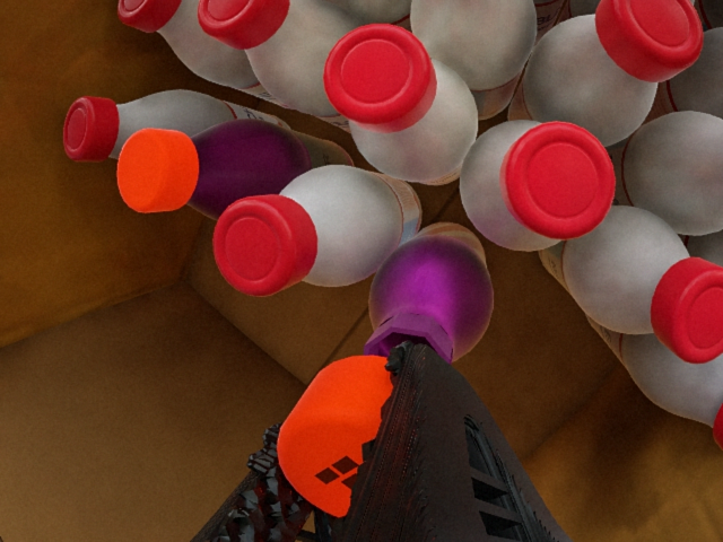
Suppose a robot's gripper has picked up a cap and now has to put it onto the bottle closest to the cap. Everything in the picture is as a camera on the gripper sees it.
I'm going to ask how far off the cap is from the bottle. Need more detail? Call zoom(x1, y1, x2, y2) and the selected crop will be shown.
zoom(240, 210, 560, 530)
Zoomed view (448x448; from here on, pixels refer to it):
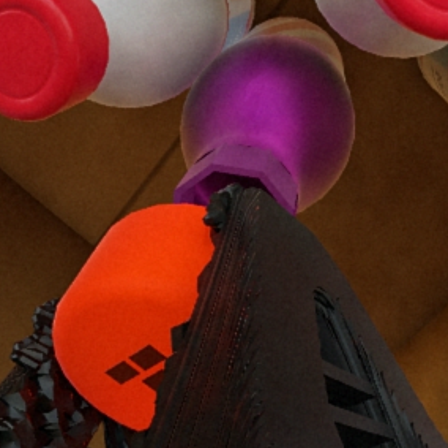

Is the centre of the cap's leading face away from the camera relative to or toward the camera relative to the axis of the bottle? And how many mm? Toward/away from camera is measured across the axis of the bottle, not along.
3 mm toward

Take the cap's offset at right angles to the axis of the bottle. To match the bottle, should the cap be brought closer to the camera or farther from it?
Farther

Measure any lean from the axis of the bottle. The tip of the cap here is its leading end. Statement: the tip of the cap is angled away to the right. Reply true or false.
false

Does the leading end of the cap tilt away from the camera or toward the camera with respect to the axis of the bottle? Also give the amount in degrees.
5° toward

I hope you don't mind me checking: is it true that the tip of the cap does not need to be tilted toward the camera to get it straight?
Yes
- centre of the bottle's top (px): [230, 223]
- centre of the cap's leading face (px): [194, 296]
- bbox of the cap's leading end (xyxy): [93, 203, 304, 369]
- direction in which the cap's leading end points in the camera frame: [0.28, -0.29, 0.91]
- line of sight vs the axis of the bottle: 29°
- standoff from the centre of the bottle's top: 29 mm
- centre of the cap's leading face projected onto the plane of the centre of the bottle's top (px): [232, 207]
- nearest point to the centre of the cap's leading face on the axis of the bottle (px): [191, 314]
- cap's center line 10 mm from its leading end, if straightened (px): [173, 341]
